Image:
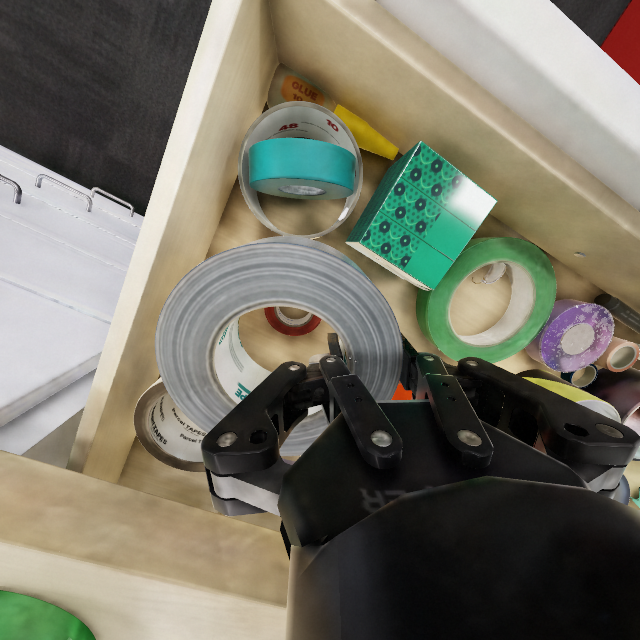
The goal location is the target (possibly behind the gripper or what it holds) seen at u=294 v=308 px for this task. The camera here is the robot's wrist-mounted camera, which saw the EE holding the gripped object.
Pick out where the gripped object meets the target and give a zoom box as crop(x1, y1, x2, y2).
crop(110, 220, 370, 480)
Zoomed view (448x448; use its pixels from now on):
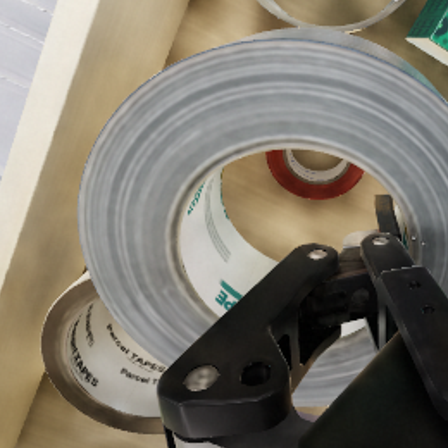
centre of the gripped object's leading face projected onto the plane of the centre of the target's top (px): (314, 168)
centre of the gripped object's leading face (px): (309, 194)

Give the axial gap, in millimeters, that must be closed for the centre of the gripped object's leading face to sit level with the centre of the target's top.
Can't tell exactly at this size: roughly 28 to 51 mm. A closer look would help.

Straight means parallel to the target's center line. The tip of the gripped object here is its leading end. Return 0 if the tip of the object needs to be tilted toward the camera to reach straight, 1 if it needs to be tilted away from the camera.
1

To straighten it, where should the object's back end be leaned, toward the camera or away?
It should be leaned toward the camera.

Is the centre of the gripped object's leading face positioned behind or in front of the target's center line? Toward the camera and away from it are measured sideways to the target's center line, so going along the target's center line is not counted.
behind

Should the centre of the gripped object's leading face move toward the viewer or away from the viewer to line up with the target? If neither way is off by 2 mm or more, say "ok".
toward
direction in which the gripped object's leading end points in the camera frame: [-0.01, -0.38, 0.93]
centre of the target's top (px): (317, 152)
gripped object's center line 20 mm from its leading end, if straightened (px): (306, 213)
